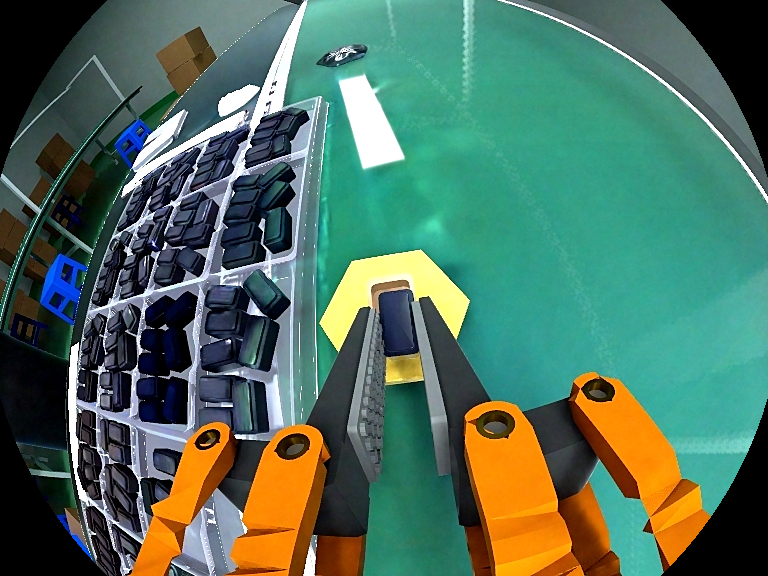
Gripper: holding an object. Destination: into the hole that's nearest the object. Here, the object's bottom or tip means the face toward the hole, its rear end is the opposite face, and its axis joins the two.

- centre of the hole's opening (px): (393, 312)
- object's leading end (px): (401, 328)
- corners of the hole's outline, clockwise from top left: (370, 284), (408, 278), (418, 342), (376, 348)
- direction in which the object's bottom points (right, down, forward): [0.16, 0.40, 0.90]
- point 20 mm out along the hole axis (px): (387, 294)
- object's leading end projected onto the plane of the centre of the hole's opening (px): (401, 329)
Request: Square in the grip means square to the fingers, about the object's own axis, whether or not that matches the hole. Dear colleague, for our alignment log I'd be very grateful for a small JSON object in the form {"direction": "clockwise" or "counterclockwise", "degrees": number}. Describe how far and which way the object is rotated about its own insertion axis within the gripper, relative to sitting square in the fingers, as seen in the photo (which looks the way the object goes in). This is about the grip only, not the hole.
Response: {"direction": "clockwise", "degrees": 2}
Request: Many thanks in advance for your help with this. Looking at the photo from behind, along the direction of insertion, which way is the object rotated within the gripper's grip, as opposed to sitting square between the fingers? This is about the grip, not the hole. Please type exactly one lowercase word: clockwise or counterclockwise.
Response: clockwise
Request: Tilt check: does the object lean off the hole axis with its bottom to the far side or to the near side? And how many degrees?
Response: 0°
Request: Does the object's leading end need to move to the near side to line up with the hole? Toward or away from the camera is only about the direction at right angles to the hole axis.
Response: no
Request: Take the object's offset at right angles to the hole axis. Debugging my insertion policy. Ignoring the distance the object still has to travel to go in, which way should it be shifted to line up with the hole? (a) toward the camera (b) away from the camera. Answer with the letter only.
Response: b
